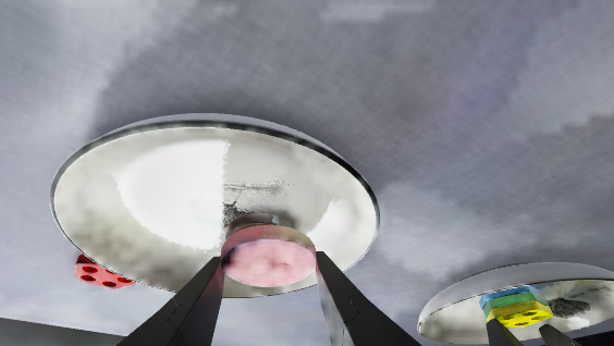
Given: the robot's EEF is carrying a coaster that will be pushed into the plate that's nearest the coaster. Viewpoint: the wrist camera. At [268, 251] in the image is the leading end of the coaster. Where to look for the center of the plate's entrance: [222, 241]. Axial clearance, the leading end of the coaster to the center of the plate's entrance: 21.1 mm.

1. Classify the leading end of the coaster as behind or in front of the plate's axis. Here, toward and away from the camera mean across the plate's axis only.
in front
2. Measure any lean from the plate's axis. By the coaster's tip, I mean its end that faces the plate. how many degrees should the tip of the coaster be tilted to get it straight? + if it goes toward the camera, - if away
+4°
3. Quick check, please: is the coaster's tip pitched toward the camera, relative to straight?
No
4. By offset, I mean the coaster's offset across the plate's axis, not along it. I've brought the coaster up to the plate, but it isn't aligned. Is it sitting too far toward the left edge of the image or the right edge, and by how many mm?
The right edge, 24 mm
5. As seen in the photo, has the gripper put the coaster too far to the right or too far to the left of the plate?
It has put it too far to the right.
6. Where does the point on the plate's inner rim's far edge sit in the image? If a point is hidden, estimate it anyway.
[225, 297]
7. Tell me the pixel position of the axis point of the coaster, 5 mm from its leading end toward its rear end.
[268, 260]
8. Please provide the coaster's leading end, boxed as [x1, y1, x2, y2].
[221, 223, 315, 274]
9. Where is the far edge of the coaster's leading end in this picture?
[265, 274]
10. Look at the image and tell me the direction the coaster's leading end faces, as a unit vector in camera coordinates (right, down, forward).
[-0.01, -0.75, 0.66]
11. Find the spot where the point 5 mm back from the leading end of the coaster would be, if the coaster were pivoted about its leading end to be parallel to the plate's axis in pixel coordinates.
[268, 261]
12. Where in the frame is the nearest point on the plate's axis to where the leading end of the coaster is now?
[219, 274]
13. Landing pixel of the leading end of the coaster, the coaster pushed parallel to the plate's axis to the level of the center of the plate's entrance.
[268, 215]
